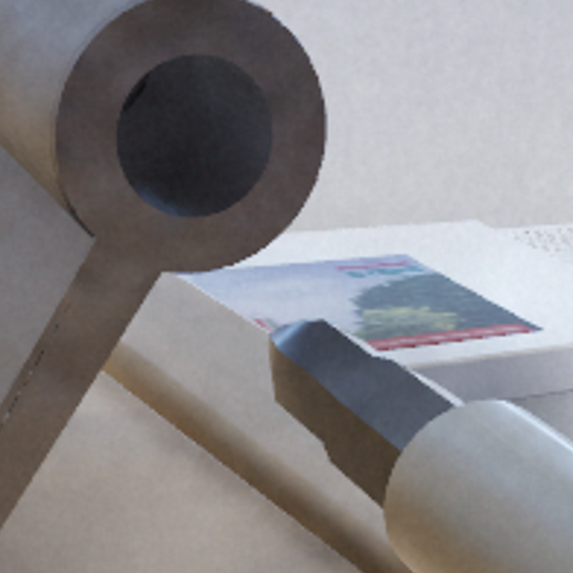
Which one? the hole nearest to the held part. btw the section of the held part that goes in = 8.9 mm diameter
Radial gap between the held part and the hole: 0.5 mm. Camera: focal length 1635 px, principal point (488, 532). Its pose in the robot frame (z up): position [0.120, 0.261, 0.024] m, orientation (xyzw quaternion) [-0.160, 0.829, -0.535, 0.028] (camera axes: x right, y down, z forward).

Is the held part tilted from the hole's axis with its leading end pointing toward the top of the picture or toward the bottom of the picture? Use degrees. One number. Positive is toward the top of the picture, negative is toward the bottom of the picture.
-1

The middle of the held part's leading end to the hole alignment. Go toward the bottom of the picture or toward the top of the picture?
up

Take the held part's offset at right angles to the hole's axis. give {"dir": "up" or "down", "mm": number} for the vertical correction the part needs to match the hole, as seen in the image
{"dir": "up", "mm": 7.8}

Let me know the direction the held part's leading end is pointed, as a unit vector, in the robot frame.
[0.73, -0.69, -0.03]

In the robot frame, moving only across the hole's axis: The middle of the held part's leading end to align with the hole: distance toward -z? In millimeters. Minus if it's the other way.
-7.8

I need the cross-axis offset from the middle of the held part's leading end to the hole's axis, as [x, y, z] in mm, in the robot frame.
[0.2, 0.2, 7.8]

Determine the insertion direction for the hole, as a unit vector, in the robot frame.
[0.72, -0.70, 0.00]

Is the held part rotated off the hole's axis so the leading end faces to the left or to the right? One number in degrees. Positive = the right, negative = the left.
-1

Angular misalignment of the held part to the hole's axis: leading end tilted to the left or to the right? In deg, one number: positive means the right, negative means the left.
-1
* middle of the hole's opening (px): (196, 137)
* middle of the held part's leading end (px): (283, 341)
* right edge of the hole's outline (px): (272, 127)
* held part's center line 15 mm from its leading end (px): (404, 439)
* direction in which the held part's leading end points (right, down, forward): [-0.49, -0.40, 0.77]
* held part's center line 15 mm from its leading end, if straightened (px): (400, 447)
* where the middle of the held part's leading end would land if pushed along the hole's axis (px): (195, 262)
